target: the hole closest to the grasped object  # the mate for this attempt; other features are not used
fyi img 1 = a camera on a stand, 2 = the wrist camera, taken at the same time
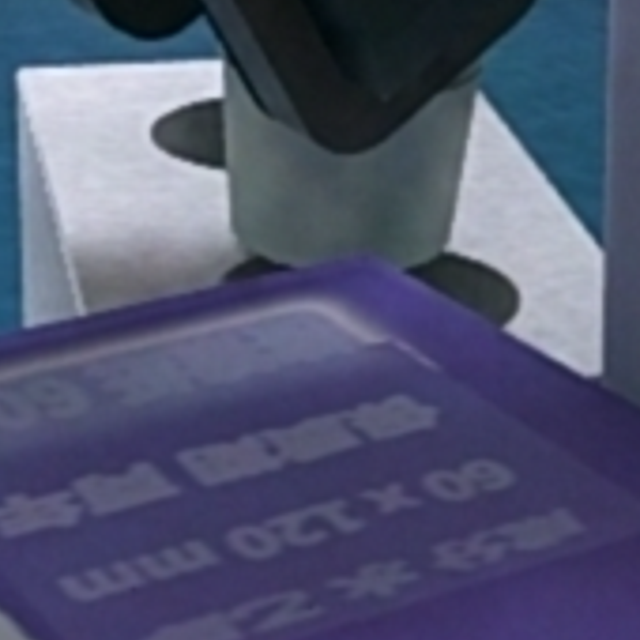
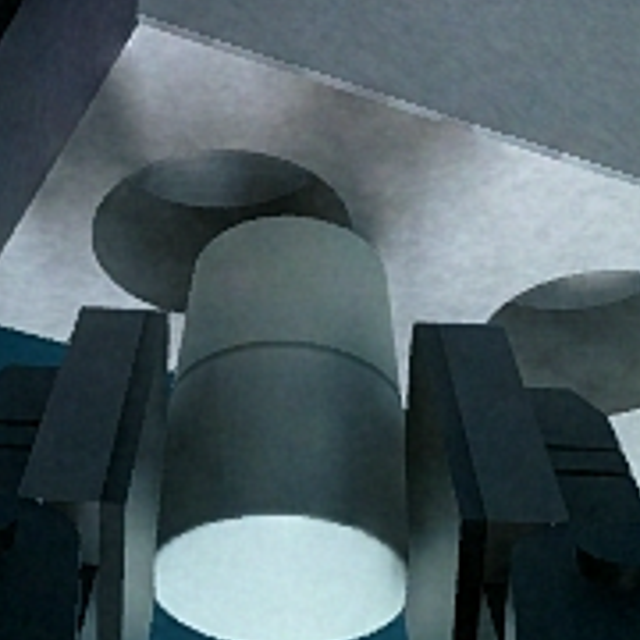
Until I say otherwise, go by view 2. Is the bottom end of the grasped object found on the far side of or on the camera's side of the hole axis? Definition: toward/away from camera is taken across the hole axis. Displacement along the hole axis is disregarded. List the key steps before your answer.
View 2: leading end at [290, 275], hole at [221, 237]
View 1: leading end at [339, 231], hole at [366, 295]
Let g be the gap along the axis, d the offset away from view 2's camera, and s the offset to the right in view 2
s ≈ 5.9 mm
In view 2 it looks 3.3 mm out along the axis: 0.77 g + 0.64 d - 0.01 s = 3.3
In view 1 it looks -2.1 mm across the axis (right is positive): 0.79 d - 0.61 s = -2.1
Solving: g = 2.8 mm, d = 1.9 mm
Final answer: far side
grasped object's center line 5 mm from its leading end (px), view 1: [344, 169]
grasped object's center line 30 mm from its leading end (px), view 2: [279, 586]
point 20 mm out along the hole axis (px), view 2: [223, 430]
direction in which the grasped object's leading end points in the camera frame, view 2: [0.04, -0.72, 0.69]
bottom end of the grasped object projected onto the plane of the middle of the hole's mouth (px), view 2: [289, 250]
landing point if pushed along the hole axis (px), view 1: [339, 266]
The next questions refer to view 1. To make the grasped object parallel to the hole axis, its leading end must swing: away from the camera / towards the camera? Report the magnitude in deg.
towards, 2°
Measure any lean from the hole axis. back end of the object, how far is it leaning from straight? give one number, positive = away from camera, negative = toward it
-2°
